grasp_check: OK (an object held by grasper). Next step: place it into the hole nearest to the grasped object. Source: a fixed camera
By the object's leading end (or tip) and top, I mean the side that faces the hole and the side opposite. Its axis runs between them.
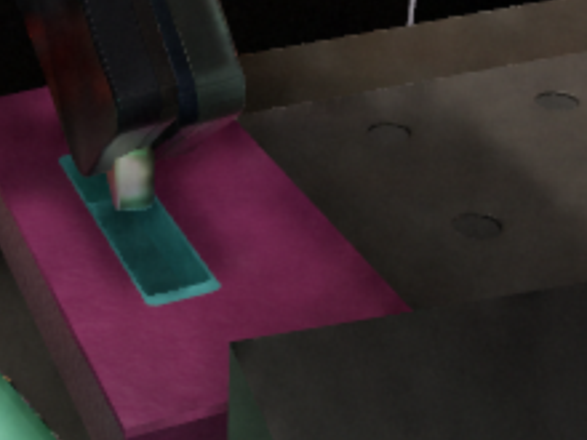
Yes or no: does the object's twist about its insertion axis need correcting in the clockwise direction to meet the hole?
No
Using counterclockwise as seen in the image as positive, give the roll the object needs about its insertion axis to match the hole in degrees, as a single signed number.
12
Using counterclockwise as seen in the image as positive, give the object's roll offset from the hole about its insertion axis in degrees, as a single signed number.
-12
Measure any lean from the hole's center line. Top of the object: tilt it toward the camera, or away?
Away
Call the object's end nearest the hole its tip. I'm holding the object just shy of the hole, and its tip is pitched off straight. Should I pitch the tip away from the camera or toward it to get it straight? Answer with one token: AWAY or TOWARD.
TOWARD
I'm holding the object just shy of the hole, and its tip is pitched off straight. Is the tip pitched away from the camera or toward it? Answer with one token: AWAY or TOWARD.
AWAY
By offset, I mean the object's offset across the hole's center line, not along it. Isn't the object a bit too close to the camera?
No
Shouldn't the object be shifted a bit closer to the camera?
Yes
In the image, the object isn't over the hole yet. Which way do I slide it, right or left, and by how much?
Right, 1 mm
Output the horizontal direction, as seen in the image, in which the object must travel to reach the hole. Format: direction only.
right
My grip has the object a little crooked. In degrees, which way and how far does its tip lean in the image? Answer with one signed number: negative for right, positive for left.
2°
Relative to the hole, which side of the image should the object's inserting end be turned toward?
Right
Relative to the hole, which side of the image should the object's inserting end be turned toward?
Right
